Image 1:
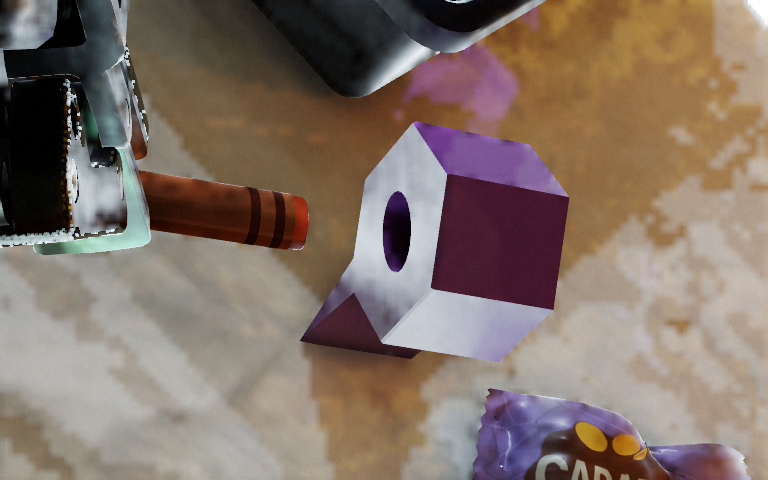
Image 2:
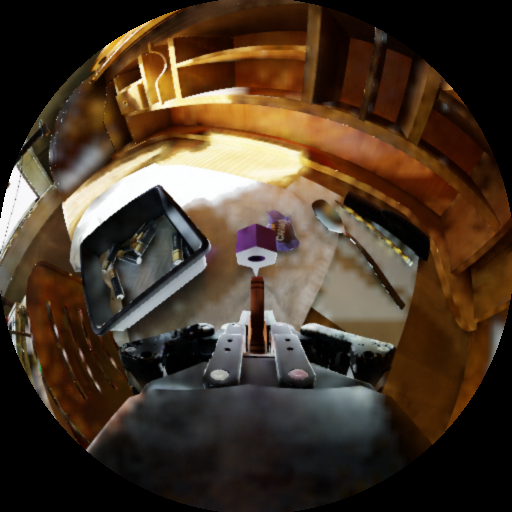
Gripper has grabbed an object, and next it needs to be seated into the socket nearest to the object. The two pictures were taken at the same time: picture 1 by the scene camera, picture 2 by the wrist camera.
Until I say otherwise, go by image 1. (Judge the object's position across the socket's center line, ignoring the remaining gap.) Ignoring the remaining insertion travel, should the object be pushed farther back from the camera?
No.
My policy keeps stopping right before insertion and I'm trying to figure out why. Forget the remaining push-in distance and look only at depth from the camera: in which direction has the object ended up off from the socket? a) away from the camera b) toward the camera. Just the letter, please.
a
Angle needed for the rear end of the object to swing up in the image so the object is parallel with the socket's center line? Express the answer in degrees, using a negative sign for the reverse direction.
+1.4
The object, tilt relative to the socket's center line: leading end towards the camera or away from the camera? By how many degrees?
Towards, 3.9°
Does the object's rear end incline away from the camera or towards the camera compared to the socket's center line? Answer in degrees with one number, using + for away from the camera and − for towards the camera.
+3.9
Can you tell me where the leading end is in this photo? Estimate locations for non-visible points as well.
(303, 224)
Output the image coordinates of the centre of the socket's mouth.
(396, 231)
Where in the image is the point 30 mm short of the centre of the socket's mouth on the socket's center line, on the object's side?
(256, 205)
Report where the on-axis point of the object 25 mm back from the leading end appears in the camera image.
(179, 204)
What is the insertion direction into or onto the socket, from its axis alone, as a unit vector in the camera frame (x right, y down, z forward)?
[0.90, 0.16, 0.41]
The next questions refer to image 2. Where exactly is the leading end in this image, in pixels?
(257, 277)
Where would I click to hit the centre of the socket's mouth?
(256, 258)
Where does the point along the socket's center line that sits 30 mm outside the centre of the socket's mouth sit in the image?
(257, 287)
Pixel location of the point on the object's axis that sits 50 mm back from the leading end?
(257, 330)
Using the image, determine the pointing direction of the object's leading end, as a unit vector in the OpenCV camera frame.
[0.00, -0.89, 0.46]
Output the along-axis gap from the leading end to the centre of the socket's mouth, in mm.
18.9 mm
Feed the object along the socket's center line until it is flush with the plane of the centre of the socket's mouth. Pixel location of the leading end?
(256, 260)
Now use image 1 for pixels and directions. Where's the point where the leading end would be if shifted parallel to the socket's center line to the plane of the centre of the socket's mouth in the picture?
(390, 239)
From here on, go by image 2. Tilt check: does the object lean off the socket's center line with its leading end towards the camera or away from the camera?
Towards
